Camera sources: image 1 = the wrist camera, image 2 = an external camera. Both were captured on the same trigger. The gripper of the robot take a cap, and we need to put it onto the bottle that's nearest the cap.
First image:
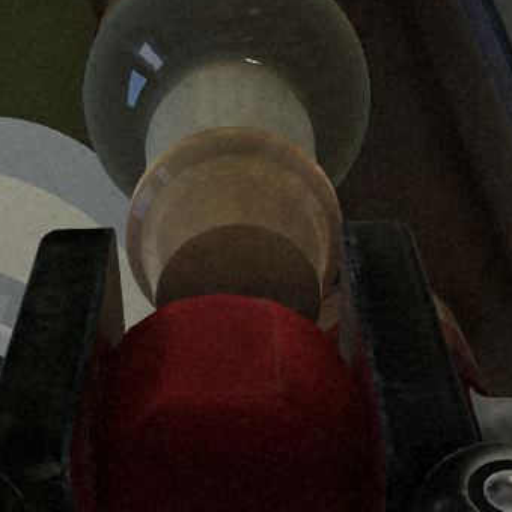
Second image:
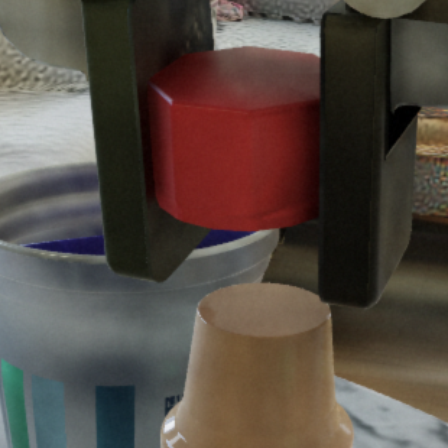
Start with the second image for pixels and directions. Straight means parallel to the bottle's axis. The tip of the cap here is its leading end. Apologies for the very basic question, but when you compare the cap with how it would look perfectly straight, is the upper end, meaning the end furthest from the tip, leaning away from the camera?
No
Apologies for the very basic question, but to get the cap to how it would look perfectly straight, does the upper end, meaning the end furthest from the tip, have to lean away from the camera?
Yes
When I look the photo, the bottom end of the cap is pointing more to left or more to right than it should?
right
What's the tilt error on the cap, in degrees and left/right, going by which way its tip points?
3.6° right
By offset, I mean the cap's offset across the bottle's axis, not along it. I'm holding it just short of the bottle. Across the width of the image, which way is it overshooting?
To the left.
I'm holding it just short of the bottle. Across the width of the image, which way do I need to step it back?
To the right.
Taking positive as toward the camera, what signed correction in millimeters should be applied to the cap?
-1.8 mm
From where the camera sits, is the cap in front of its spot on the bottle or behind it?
in front
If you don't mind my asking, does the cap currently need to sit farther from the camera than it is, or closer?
farther
